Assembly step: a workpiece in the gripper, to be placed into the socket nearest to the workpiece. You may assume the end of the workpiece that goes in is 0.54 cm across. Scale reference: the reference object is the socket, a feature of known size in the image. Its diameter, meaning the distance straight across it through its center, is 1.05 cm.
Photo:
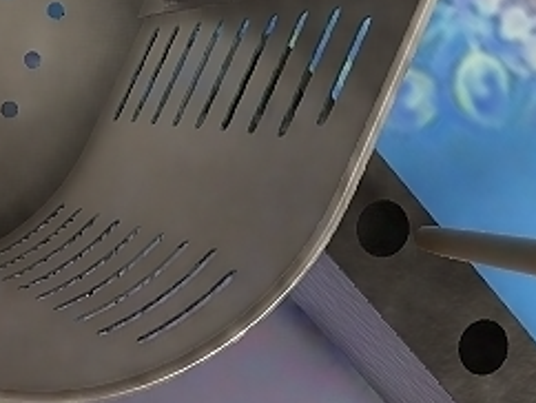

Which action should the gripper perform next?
Tilt the workpiece's rear end 8.9 degrees away from the viewer, pivoting on its leading end. Move the workpiece 7 mm toward the viewer. Then push it straight in.
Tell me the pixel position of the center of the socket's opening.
[383, 228]
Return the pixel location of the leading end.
[421, 237]
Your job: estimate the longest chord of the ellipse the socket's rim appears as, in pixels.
58 px
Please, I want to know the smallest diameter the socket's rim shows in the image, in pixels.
52 px
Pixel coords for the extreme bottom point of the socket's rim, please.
[378, 257]
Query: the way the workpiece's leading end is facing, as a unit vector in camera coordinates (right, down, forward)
[-0.31, 0.04, 0.95]
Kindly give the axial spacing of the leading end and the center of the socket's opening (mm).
2 mm
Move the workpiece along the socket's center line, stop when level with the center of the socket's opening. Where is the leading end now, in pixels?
[416, 236]
